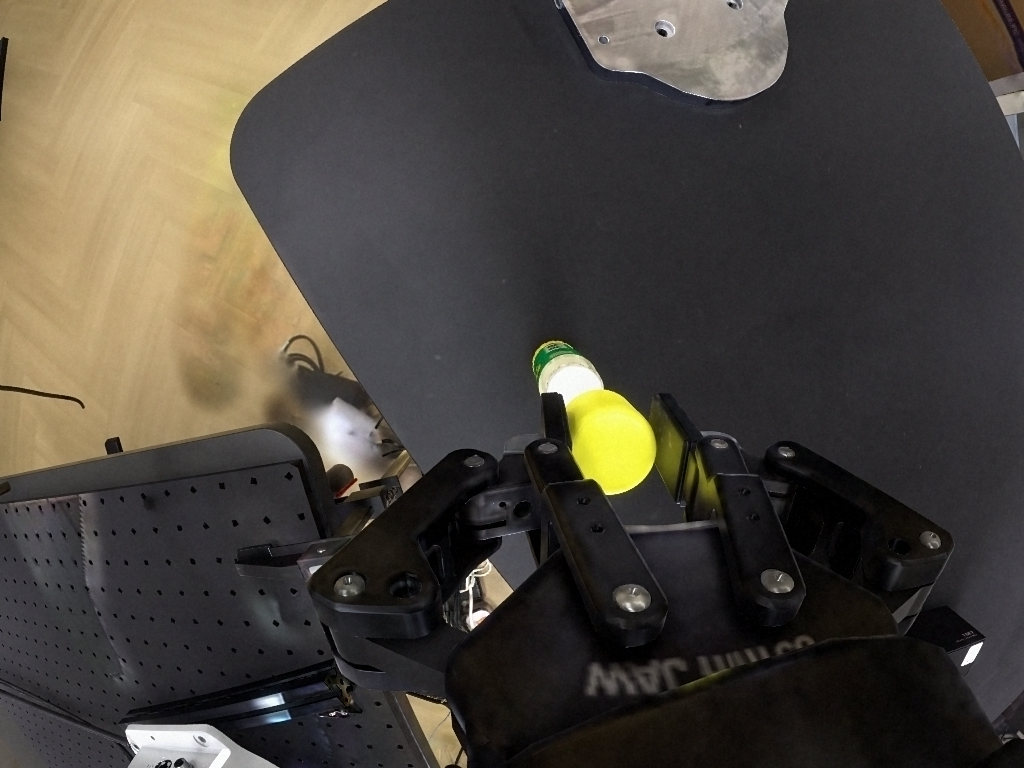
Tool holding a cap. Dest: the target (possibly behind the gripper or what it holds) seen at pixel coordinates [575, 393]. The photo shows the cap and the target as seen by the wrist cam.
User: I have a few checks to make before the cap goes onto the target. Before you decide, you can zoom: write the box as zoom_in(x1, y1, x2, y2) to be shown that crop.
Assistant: zoom_in(490, 330, 650, 490)
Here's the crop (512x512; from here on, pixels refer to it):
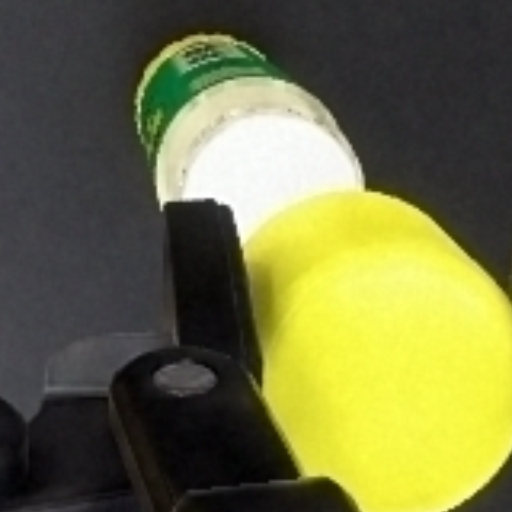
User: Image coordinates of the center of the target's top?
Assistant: x=273, y=204
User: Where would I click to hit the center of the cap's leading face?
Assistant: x=346, y=317
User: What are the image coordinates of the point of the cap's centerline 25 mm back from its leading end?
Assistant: x=384, y=381
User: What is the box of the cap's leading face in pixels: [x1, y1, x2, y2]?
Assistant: [217, 190, 471, 439]
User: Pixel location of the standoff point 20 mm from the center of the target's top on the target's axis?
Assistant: x=293, y=233
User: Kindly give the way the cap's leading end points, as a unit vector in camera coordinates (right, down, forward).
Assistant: [0.01, -0.17, 0.98]
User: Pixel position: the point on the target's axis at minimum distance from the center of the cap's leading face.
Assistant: x=304, y=251
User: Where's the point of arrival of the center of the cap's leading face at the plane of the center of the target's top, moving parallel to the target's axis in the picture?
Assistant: x=310, y=261
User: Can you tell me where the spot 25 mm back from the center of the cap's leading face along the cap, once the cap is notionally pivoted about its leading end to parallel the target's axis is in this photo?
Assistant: x=385, y=378
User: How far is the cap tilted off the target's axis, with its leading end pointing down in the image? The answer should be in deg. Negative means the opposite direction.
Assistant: -1
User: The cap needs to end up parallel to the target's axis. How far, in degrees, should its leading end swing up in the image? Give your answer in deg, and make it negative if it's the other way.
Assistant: -1
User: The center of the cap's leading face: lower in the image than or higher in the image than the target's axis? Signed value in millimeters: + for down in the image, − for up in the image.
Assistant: 8
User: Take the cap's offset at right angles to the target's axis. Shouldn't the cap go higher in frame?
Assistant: Yes
